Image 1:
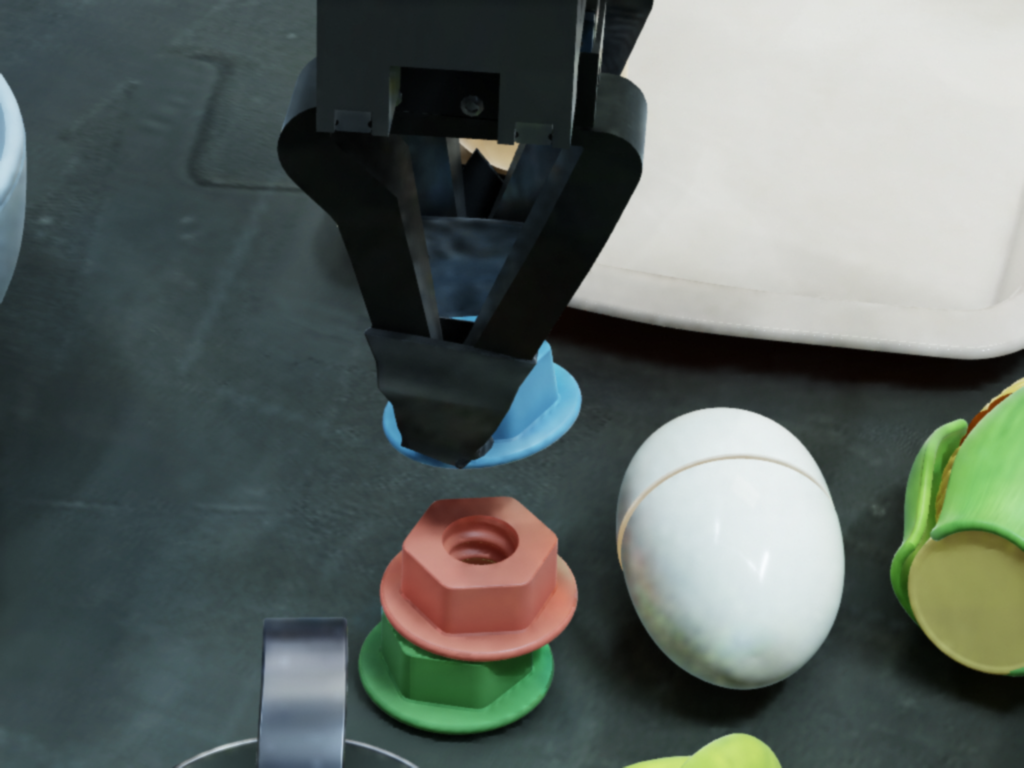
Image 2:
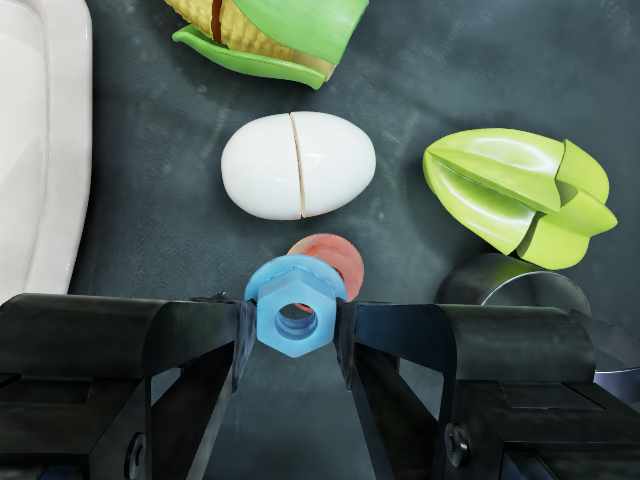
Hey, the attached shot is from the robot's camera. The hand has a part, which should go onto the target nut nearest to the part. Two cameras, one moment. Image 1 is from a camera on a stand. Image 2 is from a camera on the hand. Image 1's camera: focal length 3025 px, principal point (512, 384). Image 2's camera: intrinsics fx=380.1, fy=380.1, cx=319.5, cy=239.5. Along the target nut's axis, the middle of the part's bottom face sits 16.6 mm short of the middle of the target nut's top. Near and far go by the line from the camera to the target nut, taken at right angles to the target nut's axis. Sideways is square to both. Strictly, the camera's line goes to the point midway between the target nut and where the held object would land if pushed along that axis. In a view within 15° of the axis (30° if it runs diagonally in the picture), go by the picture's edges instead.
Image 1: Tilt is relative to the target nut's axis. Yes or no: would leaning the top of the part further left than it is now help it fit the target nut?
no
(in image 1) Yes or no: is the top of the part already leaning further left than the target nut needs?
yes
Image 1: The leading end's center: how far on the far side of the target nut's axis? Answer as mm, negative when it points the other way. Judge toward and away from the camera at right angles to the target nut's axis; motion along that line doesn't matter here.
13.5
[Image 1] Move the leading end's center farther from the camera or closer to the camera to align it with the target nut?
Closer
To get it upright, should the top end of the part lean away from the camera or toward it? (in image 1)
toward
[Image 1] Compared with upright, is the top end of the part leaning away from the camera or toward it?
away
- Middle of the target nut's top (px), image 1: (479, 539)
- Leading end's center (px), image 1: (482, 415)
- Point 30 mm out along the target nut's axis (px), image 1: (483, 400)
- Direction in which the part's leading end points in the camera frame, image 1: [0.13, 0.84, 0.53]
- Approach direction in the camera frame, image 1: [-0.03, 0.80, 0.60]
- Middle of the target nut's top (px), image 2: (327, 283)
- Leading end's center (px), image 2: (296, 300)
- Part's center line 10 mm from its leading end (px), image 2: (296, 316)
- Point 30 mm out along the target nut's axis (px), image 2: (343, 312)
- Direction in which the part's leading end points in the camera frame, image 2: [-0.06, -0.35, 0.94]
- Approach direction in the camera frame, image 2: [-0.14, -0.19, 0.97]
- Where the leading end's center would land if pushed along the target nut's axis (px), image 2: (292, 285)
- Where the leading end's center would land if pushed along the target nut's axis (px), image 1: (480, 490)
